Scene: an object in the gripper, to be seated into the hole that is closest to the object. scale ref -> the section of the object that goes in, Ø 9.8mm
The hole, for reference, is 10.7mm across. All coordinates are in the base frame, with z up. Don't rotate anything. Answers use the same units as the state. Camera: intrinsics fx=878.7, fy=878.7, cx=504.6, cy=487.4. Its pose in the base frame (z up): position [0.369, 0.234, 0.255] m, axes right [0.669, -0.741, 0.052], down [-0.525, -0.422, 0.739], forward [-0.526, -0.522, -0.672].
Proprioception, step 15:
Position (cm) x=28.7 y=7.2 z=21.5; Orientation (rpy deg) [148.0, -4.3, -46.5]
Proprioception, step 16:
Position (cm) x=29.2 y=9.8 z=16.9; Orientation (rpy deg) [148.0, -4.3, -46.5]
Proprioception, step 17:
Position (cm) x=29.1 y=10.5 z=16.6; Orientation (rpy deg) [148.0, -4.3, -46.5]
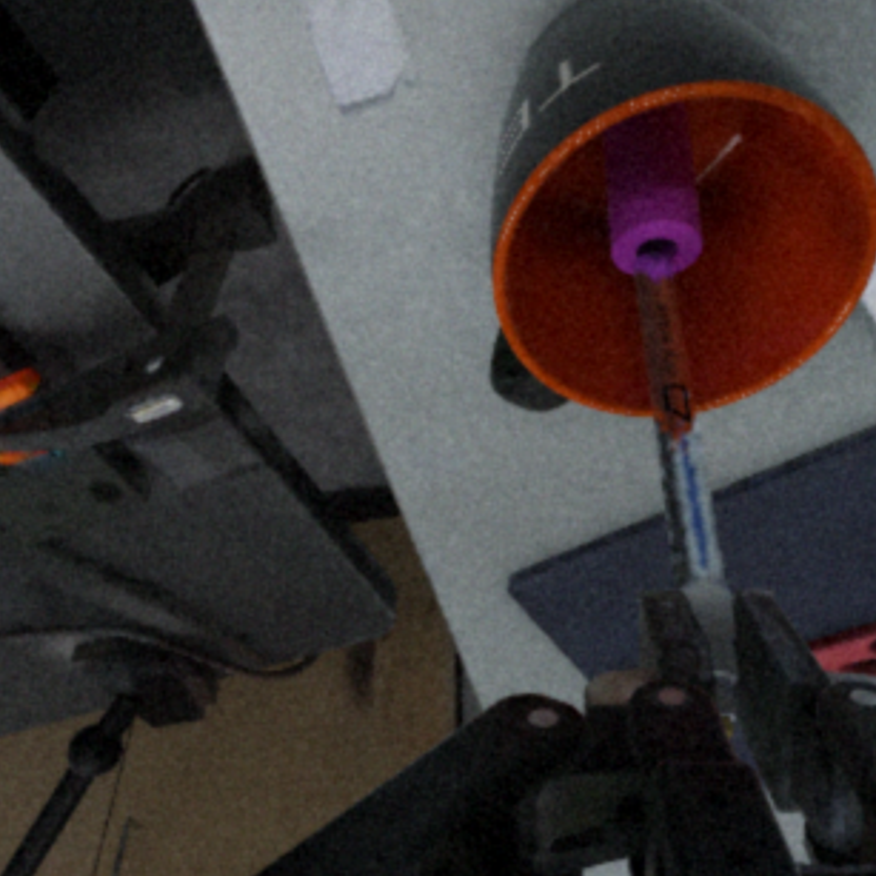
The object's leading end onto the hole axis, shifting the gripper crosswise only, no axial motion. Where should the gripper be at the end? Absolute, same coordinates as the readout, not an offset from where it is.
x=29.4 y=10.6 z=16.7

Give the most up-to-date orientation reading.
[148.0, -4.3, -46.5]

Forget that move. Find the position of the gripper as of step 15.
x=28.7 y=7.2 z=21.5
